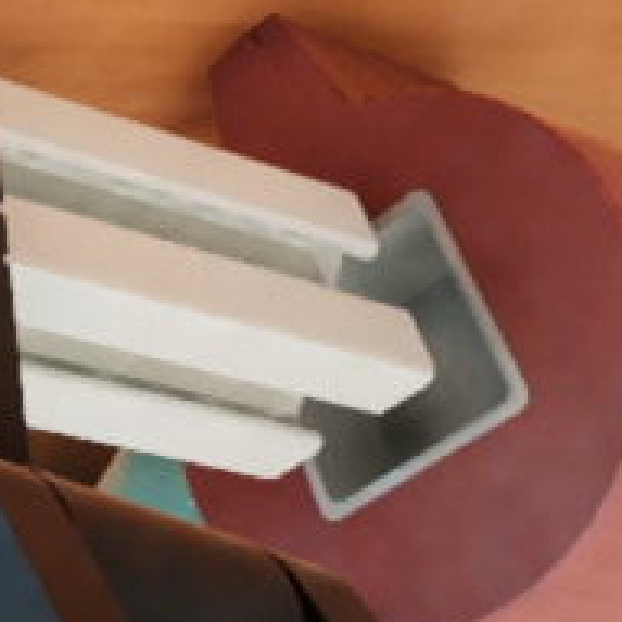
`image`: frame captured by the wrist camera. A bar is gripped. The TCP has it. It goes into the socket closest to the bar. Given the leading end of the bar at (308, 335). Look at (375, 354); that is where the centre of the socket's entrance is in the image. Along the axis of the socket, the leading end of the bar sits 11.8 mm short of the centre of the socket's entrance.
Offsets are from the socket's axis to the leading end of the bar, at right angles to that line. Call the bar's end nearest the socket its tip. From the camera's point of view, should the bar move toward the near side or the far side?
Toward the far side.

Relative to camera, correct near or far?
Far
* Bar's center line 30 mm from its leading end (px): (72, 271)
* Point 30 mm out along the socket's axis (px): (153, 288)
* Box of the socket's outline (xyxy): [257, 202, 515, 507]
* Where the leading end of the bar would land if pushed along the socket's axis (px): (392, 359)
